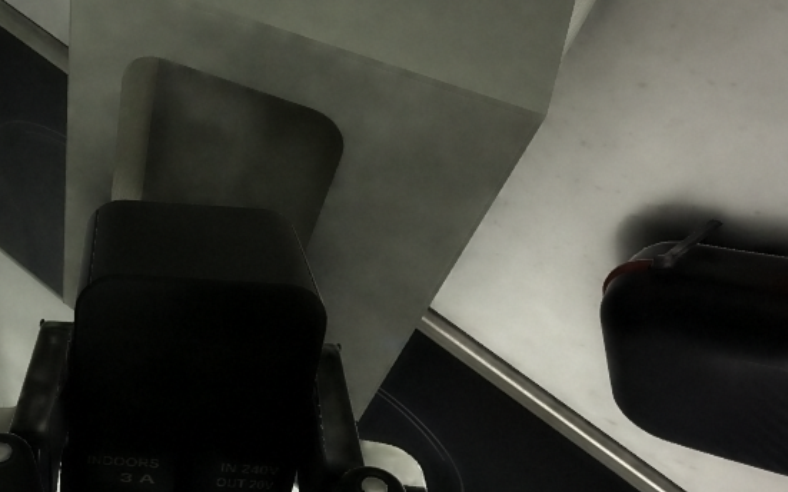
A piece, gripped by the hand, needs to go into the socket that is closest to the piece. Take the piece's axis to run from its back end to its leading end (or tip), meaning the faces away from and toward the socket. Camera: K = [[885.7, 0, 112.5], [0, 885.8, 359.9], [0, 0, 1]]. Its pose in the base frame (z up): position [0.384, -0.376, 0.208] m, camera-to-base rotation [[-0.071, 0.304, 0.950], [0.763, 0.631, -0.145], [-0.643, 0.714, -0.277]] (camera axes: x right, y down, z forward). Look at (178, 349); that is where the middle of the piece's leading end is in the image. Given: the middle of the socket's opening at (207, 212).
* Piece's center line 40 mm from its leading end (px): (185, 446)
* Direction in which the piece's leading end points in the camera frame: [0.03, -0.51, 0.86]
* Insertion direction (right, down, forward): [0.40, -0.76, 0.51]
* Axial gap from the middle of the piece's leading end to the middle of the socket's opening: 23.8 mm
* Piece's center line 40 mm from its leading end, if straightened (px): (111, 485)
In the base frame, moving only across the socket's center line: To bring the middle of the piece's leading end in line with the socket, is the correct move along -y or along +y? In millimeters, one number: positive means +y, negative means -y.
-8.6
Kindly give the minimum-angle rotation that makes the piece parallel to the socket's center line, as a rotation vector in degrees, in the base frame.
[15, 29, -4]
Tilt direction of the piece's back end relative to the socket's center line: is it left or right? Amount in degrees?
Right, 14°
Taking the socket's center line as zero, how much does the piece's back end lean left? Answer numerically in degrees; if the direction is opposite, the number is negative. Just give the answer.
-14
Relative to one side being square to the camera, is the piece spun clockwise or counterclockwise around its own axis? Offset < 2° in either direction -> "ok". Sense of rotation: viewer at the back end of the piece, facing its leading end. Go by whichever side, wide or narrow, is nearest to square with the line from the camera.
Clockwise
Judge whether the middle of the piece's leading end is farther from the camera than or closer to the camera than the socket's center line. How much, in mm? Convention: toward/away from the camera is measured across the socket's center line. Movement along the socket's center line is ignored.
Farther, 22.0 mm
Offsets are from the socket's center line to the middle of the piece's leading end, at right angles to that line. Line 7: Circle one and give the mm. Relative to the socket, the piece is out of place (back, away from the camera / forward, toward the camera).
Back, away from the camera, 22.0 mm
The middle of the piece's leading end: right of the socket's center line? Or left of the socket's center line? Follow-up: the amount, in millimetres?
Right, 8.4 mm
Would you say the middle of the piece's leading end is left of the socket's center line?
No
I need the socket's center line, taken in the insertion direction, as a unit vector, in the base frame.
[0.23, -0.24, -0.94]
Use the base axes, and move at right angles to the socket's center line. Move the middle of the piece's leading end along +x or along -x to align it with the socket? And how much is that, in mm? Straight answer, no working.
-x, 21.7 mm
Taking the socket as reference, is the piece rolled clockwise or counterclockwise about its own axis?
Counterclockwise
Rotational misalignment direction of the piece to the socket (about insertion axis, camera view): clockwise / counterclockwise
counterclockwise
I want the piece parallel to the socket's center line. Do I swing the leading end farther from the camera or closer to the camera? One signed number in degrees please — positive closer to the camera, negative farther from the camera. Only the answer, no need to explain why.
30
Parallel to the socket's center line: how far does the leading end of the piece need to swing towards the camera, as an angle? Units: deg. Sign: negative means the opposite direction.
30
